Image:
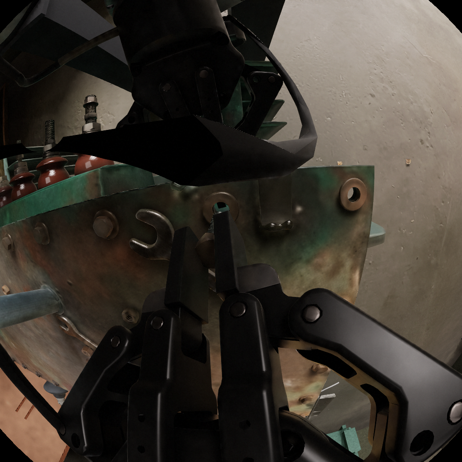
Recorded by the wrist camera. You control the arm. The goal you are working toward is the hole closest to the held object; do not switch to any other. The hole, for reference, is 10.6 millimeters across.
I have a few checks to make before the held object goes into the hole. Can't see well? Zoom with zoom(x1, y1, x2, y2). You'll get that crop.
zoom(160, 180, 260, 280)
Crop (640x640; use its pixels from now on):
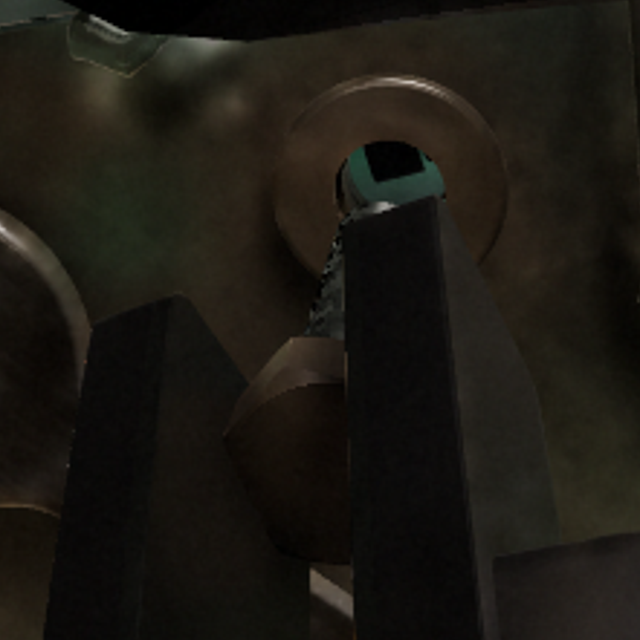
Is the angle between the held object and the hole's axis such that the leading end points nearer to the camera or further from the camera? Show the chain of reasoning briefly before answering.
Leading end at (380,242)
30 mm back along its center line: (353,372)
If it were straight, that would be at (351,361)
The difference has a component of 10.0 px further from the camera
At about 11.71 px/mm, that's 10.0 / 11.71 = 0.9 mm
Its rear end leans asin(0.9 / 30) = 2° that way, so its leading end points nearer to the camera
=> nearer
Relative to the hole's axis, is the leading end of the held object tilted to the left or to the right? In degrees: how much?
1° left
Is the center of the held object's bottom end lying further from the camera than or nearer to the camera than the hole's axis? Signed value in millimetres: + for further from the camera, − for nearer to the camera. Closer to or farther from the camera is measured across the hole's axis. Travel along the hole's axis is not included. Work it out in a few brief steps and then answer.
Leading end at (380,242), hole at (388,194)
Gap along the axis ≈ 3.4 mm
Pushed straight in, it lands at (382,232)
Its miss has a component of 38.8 px further from the camera
Scale that way ≈ 9.48 px/mm
Offset = 38.8 / 9.48 = 4.1 mm
=> 4.1
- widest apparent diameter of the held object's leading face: 93 px
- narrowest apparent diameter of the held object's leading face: 85 px
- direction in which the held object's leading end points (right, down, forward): [0.02, -0.39, 0.92]
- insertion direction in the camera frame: [0.02, -0.37, 0.93]
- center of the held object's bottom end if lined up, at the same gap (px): (386,203)
